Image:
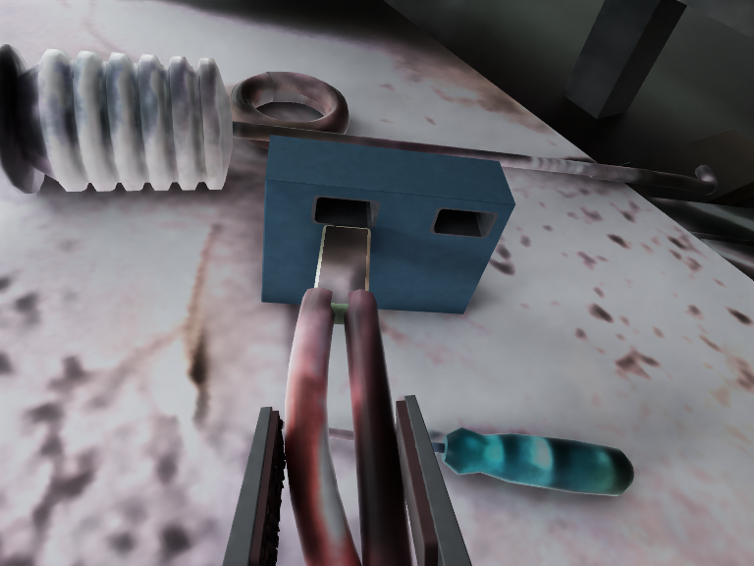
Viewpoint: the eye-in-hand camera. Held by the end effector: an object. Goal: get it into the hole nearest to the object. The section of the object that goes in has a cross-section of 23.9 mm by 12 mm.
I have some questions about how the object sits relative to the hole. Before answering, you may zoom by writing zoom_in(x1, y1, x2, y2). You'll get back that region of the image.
zoom_in(230, 160, 470, 400)
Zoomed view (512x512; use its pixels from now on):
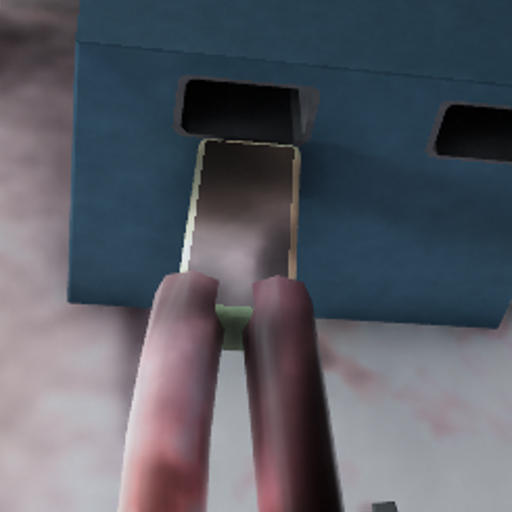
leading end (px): (245, 159)
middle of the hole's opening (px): (245, 111)
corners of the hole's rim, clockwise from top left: (186, 78), (313, 90), (301, 143), (179, 132)
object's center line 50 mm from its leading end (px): (250, 324)
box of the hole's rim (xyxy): [179, 78, 313, 143]
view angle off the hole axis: 40°
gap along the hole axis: 2.7 mm
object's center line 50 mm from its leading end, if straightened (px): (253, 338)
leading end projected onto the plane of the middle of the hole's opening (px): (244, 150)
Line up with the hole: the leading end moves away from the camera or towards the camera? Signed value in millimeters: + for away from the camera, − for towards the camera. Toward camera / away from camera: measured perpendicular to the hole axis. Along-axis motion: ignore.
-11.3
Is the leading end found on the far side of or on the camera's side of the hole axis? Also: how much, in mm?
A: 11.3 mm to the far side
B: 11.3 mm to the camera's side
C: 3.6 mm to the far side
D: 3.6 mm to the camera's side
A
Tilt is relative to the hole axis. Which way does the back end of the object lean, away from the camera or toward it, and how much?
Toward the camera, 5 degrees.
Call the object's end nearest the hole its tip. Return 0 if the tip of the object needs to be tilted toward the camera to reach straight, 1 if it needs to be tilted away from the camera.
0
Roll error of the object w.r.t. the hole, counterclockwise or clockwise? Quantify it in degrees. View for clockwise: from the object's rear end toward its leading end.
counterclockwise, 5°
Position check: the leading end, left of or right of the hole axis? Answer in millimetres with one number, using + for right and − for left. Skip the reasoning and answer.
-0.6
